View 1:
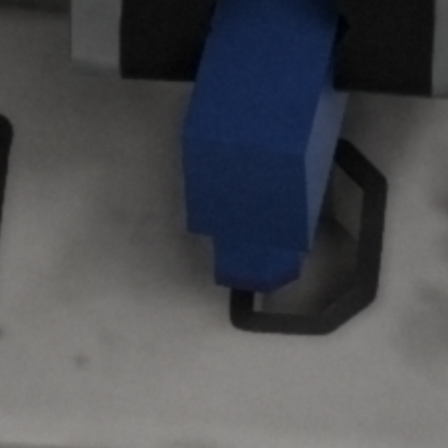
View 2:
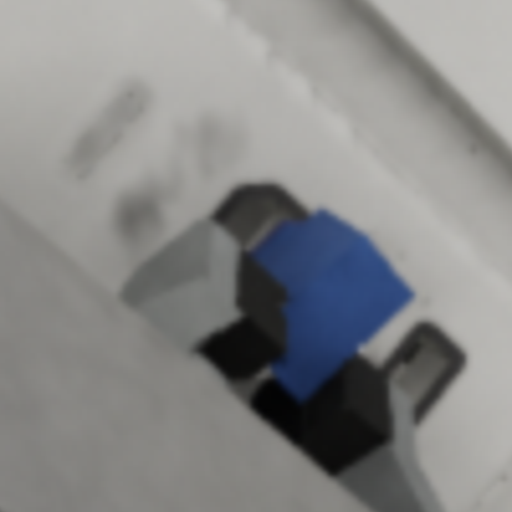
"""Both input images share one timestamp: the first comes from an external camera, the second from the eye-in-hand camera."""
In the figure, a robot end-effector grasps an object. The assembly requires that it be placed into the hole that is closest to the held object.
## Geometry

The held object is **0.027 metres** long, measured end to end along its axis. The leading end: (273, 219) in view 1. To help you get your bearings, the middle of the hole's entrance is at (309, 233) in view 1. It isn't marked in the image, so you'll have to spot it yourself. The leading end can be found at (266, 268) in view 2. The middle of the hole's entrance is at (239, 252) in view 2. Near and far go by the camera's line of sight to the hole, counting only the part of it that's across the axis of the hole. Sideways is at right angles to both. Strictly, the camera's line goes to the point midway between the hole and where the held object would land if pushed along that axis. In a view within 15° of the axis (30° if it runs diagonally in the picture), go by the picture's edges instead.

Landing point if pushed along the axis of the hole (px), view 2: (258, 263)
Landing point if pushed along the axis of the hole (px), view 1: (274, 237)
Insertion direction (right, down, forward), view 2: [-0.33, -0.21, 0.92]
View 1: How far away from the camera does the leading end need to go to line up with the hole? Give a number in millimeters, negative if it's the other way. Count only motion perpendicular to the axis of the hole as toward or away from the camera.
0.3
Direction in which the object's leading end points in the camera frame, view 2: [-0.29, -0.27, 0.92]
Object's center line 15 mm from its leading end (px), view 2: (301, 295)
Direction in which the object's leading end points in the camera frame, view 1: [0.01, 0.59, 0.81]
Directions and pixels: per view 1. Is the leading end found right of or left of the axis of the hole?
Left
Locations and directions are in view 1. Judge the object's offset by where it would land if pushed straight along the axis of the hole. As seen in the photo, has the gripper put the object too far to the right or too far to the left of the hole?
It has put it too far to the left.
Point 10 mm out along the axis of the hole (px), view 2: (263, 265)
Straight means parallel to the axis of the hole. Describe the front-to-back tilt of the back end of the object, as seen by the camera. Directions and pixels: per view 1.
Leaning away from the camera
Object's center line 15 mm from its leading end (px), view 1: (270, 130)
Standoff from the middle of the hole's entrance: 3.4 mm
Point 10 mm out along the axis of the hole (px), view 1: (308, 181)
